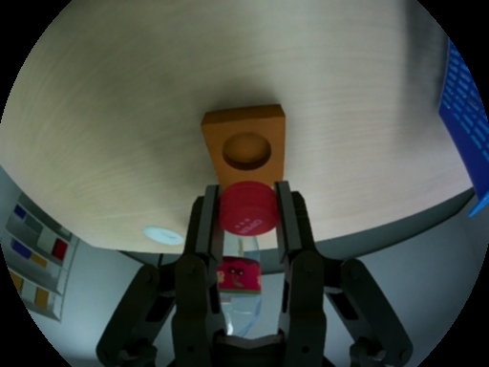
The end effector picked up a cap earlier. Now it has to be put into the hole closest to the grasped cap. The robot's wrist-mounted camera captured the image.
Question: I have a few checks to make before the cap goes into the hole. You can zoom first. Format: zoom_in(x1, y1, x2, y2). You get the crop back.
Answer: zoom_in(190, 110, 340, 260)
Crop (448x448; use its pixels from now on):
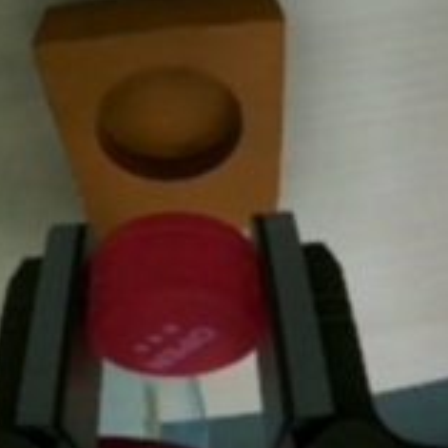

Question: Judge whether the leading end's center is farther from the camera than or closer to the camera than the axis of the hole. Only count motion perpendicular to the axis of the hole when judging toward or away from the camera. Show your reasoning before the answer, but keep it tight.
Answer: Leading end at (174, 267), hole at (168, 128)
Gap along the axis ≈ 41.5 mm
Pushed straight in, it lands at (170, 119)
Its miss has a component of 9.2 px closer to the camera
Scale that way ≈ 3.37 px/mm
Offset = 9.2 / 3.37 = 2.7 mm
Final answer: Closer

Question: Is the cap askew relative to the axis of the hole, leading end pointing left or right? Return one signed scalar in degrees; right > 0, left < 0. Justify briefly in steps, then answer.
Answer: Leading end at (174, 267)
10 mm back along its center line: (174, 316)
If it were straight, that would be at (175, 317)
The difference has a component of 0.3 px left
At about 6.14 px/mm, that's 0.3 / 6.14 = 0.0 mm
Its tail end leans asin(0.0 / 10) = 0° that way
Final answer: 0

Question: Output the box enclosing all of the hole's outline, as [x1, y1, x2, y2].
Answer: [94, 65, 243, 181]

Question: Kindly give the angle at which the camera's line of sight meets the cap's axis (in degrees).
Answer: 53

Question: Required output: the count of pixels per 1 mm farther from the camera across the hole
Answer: 3.3

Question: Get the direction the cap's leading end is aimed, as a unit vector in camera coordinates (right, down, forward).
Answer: [0.00, -0.74, 0.67]
